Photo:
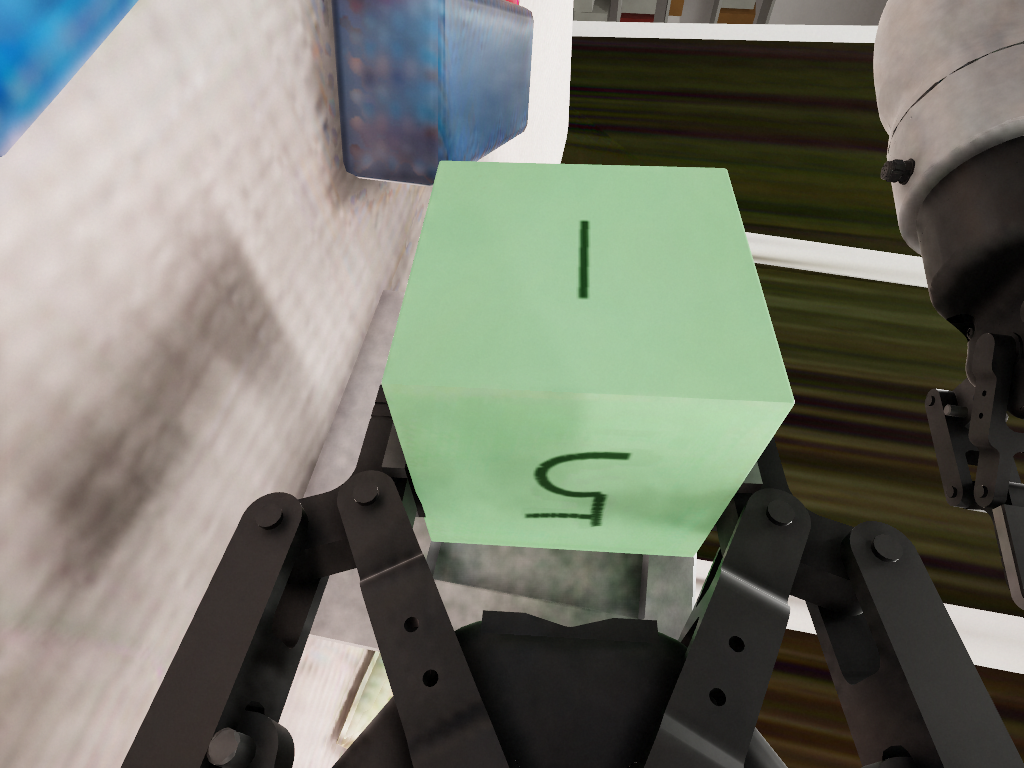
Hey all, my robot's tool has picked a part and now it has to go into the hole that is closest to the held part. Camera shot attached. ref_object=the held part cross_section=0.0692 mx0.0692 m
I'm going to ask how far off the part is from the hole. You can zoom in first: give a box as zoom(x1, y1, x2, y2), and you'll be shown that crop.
zoom(330, 140, 940, 750)
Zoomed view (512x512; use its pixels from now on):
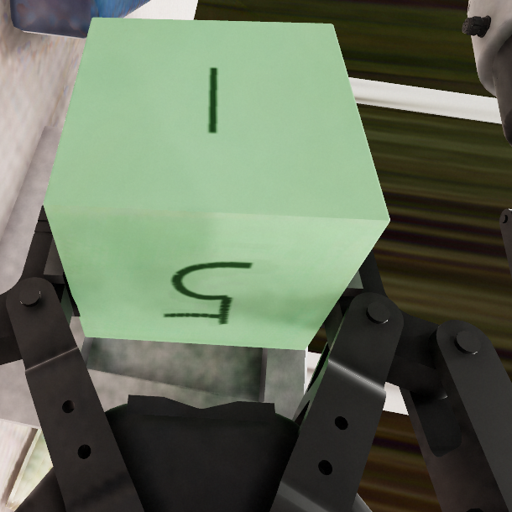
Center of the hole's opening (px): [182, 294]
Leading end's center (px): [195, 250]
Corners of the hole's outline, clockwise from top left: [118, 208], [276, 230], [264, 402], [76, 366]
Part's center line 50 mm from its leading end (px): [206, 153]
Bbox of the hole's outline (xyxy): [76, 208, 276, 402]
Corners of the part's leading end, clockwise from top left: [110, 173], [283, 181], [305, 351], [84, 337]
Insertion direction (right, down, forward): [0.05, 0.50, 0.86]
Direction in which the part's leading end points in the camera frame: [0.01, 0.61, 0.79]
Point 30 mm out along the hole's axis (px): [182, 265]
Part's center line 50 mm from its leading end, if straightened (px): [199, 172]
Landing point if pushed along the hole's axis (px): [193, 281]
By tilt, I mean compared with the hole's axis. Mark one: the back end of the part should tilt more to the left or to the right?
left
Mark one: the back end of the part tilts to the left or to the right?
right
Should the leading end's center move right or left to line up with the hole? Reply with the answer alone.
Left
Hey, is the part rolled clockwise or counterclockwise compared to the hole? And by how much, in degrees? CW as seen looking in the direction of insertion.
Counterclockwise, 7 degrees
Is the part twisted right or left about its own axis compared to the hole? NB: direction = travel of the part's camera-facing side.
Right
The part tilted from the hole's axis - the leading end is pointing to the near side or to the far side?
Near side
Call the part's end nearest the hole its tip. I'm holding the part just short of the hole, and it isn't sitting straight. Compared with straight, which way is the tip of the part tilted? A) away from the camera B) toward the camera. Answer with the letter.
B
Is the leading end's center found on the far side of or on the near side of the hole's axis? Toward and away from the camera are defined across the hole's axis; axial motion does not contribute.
Far side
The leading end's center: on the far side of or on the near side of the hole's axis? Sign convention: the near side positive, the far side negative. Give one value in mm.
-6
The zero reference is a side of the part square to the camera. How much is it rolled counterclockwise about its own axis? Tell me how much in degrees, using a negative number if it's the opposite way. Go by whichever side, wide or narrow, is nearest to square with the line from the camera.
5
